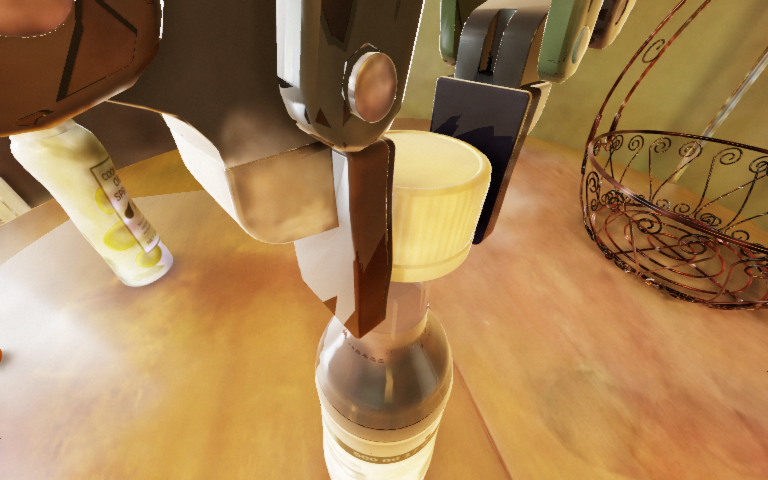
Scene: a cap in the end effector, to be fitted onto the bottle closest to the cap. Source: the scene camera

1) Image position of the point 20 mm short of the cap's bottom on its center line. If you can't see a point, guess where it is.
(407, 154)

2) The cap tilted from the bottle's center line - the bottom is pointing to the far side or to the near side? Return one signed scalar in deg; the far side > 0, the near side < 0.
-2

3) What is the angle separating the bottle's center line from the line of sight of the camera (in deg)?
45 degrees

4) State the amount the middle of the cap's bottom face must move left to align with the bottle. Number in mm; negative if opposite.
+4.1

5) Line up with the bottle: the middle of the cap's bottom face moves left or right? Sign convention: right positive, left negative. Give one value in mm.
-4.1

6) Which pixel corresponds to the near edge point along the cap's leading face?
(400, 282)

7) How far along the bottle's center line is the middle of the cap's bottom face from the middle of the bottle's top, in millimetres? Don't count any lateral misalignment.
10.6 mm

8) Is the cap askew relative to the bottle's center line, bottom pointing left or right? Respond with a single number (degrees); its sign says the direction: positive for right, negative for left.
0

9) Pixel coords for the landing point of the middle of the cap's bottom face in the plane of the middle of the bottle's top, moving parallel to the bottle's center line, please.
(399, 262)

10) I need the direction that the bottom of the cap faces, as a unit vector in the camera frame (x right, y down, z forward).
[-0.02, 0.77, 0.63]

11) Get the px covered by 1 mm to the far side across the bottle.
2.6

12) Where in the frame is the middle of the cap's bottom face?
(401, 232)
